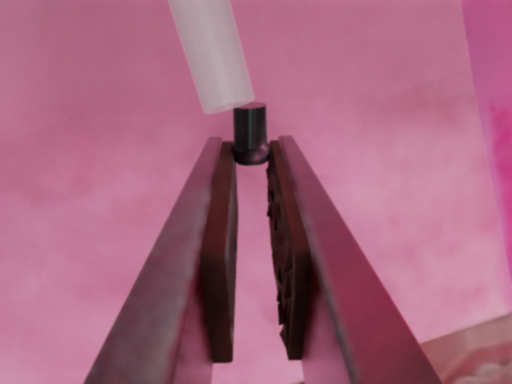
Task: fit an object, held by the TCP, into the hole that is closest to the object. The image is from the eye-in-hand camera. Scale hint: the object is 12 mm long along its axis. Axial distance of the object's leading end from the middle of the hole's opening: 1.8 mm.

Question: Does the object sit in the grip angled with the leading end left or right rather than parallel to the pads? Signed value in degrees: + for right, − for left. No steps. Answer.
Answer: -1
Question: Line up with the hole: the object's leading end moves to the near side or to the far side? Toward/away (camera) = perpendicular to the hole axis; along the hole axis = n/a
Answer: Near side
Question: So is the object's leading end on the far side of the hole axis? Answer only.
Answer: Yes
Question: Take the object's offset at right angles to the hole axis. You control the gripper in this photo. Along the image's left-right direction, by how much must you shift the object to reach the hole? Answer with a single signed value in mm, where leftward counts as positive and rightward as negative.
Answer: +3.7 mm
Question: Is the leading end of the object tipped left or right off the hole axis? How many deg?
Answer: Right, 13°
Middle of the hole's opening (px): [229, 105]
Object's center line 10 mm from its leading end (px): [250, 151]
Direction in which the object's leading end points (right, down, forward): [-0.03, -0.90, -0.44]
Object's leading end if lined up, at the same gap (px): [232, 115]
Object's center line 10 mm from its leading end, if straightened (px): [261, 151]
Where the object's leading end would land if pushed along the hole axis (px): [246, 96]
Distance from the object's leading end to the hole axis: 8.1 mm
